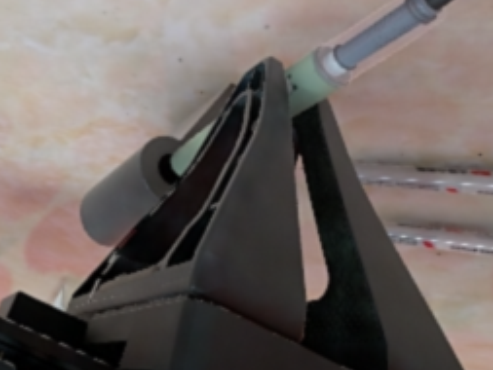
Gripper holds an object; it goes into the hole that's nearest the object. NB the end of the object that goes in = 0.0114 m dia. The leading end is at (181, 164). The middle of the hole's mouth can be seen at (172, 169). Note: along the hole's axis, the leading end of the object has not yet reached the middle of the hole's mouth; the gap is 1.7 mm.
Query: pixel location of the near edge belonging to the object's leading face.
(171, 170)
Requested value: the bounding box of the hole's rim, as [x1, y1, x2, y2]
[158, 153, 186, 186]
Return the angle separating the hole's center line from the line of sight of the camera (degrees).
40
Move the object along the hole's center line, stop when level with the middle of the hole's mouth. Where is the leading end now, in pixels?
(178, 166)
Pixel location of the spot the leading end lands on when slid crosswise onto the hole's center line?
(174, 167)
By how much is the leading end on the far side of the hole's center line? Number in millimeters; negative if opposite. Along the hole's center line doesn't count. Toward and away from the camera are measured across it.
3.4
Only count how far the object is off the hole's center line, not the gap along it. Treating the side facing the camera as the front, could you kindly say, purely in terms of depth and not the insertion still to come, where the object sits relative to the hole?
Behind it
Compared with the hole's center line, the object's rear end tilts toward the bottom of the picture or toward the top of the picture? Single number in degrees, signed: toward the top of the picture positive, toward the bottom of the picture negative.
-1
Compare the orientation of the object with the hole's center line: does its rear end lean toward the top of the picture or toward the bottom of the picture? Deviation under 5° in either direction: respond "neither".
neither
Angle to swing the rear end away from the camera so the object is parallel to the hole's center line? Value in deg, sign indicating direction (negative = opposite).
7
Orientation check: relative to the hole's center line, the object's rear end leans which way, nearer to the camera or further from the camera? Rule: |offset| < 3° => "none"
Nearer
